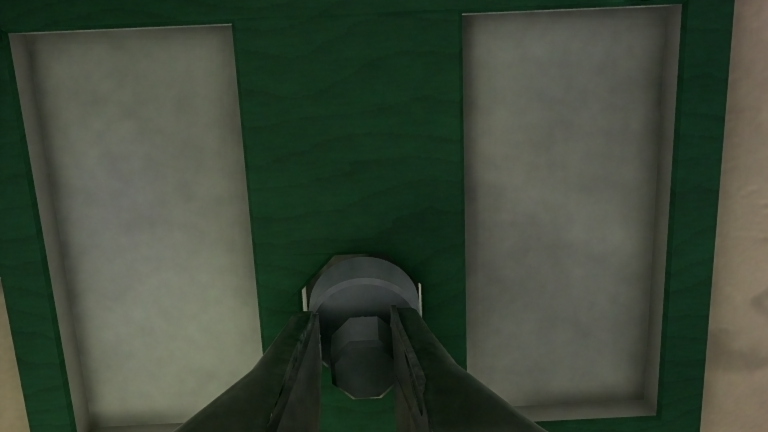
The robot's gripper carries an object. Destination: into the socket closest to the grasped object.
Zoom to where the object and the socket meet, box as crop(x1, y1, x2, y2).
crop(240, 172, 500, 432)
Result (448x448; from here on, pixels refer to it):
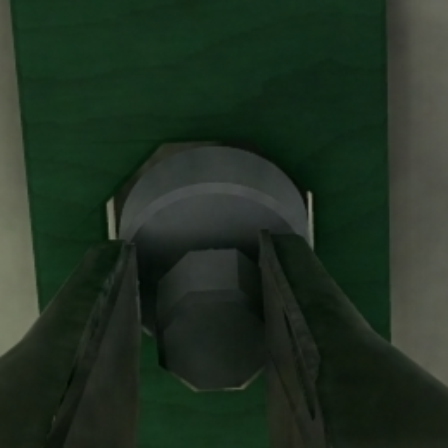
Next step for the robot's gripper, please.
Swing the object's rear end 8° toward the viewer, pivoting on its leading end. Move the object 3.1 mm away from the viewer. Then slide it straight in.
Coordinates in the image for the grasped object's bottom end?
(214, 227)
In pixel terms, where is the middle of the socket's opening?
(211, 241)
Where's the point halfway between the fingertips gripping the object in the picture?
(212, 221)
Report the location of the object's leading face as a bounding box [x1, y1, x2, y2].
[121, 143, 307, 307]
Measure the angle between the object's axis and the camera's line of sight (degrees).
29
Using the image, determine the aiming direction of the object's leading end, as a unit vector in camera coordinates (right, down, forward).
[-0.04, -0.37, 0.93]
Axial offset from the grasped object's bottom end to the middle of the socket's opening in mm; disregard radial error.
2.9 mm
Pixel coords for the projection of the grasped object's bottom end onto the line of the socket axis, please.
(211, 248)
